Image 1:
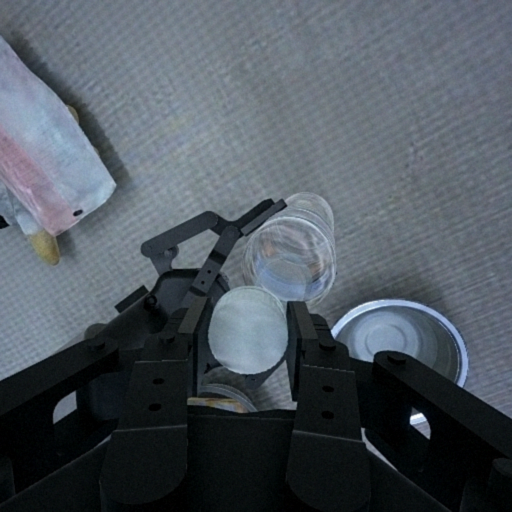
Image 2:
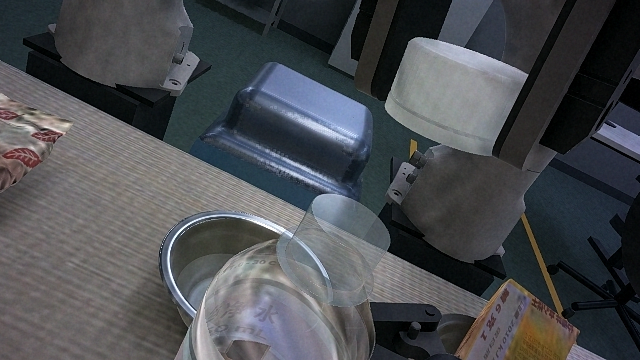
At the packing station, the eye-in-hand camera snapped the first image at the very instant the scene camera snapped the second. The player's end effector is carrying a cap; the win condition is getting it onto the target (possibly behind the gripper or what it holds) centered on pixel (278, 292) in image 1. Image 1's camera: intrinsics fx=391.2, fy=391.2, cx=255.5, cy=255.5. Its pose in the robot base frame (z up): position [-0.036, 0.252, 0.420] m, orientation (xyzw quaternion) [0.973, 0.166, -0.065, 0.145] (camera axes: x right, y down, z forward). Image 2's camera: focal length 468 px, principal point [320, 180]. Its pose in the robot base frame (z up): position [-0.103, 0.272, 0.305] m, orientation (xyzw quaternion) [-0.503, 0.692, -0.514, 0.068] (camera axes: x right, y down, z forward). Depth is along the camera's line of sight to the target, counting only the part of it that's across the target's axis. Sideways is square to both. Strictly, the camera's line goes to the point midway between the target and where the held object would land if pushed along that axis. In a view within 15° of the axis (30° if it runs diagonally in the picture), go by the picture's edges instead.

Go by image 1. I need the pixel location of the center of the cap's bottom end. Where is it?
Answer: [249, 321]
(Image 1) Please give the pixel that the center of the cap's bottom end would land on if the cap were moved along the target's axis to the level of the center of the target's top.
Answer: [263, 290]
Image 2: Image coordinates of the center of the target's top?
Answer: [351, 221]
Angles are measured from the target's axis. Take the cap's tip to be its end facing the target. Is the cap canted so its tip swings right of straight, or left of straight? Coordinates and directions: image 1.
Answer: Left
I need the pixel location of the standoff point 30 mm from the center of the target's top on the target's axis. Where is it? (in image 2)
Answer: [405, 133]
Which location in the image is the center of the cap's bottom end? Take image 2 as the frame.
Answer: [445, 125]
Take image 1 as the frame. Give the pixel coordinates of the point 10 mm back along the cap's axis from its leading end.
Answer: [248, 331]
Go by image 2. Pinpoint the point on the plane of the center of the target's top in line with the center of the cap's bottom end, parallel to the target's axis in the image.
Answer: [370, 240]
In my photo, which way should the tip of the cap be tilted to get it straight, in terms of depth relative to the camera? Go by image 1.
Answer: Toward the camera
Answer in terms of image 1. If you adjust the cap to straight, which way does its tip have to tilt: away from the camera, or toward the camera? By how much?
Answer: Toward the camera, 6 degrees
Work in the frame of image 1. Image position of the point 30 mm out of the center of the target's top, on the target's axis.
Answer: [270, 317]
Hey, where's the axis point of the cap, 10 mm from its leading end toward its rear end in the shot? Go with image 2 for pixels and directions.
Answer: [463, 86]
